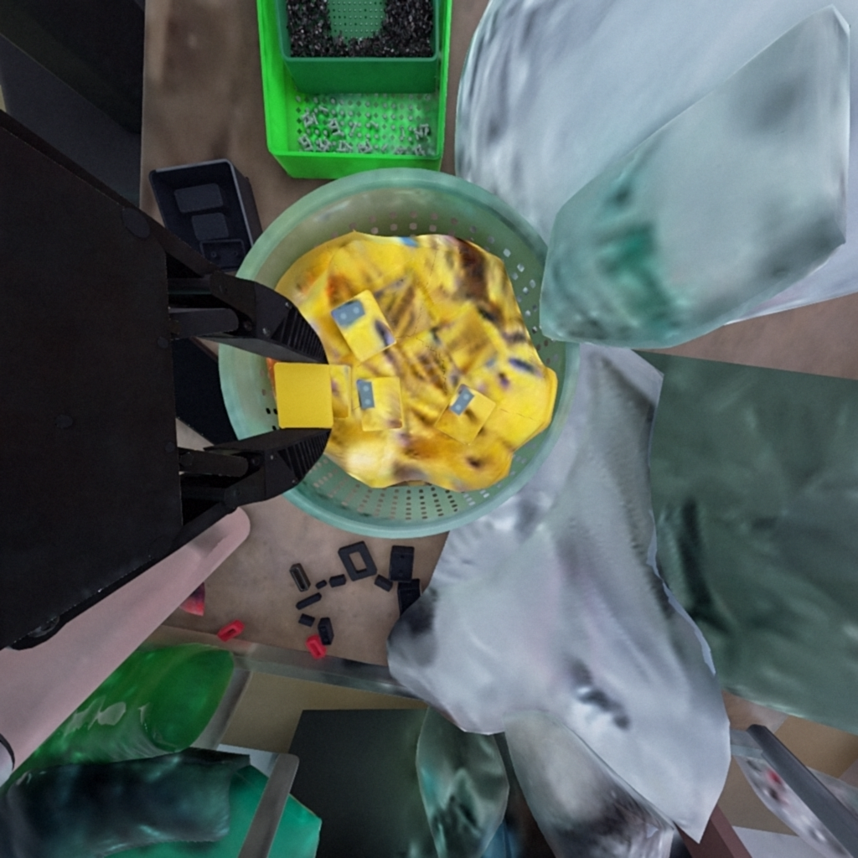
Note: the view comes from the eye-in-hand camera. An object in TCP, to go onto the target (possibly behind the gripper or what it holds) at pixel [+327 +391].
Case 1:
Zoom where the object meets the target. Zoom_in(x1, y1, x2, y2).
zoom_in(240, 330, 370, 460)
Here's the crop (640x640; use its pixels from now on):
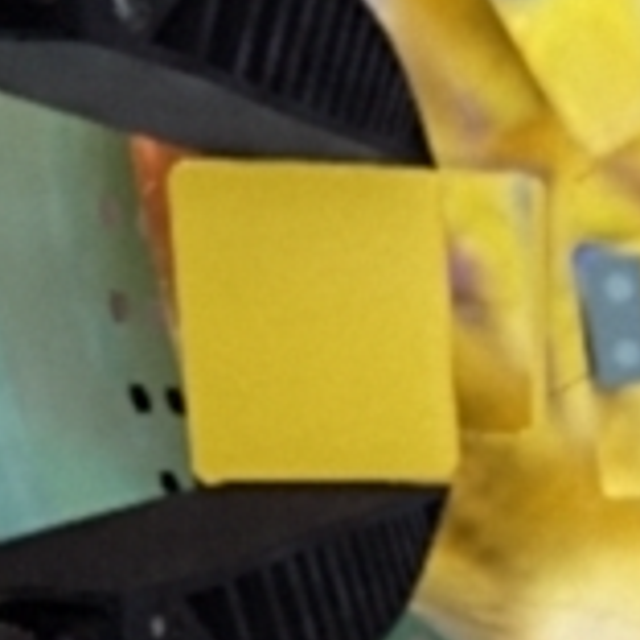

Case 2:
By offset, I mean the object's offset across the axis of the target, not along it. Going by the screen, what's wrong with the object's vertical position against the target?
It's high

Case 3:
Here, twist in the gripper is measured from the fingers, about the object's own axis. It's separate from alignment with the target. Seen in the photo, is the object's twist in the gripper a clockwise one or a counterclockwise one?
It's a counterclockwise twist.

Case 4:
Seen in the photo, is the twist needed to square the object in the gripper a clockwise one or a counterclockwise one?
It's a clockwise twist.

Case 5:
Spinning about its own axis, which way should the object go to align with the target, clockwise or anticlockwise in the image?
It should go clockwise.

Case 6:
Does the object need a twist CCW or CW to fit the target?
It needs a 4.0° twist CW.

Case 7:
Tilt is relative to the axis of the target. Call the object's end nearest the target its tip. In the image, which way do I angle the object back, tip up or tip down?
Tip up

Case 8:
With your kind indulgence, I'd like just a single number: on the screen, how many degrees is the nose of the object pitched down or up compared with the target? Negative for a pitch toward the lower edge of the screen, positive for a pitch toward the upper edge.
-3.9°

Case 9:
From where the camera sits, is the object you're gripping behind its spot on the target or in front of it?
Behind

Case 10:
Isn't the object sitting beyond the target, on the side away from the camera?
Yes

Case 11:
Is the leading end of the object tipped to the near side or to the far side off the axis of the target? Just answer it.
far side

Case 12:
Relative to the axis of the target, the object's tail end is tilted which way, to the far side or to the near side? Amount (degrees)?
near side, 8.8 deg

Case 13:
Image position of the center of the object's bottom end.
x=327, y=323

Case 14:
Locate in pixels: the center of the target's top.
x=429, y=304

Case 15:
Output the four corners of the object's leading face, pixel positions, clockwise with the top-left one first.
x=184, y=166, x=444, y=167, x=462, y=471, x=211, y=477

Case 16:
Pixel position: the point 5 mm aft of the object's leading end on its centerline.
x=315, y=324

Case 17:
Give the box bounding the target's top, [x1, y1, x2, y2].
[317, 162, 535, 439]

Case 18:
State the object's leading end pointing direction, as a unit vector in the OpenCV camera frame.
[-0.14, -0.14, 0.98]

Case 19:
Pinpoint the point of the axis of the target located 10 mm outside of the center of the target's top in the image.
x=405, y=312

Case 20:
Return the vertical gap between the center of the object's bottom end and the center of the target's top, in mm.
28.3 mm

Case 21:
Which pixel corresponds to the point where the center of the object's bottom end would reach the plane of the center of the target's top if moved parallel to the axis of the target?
x=404, y=299

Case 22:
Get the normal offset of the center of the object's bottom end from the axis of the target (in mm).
3.7 mm
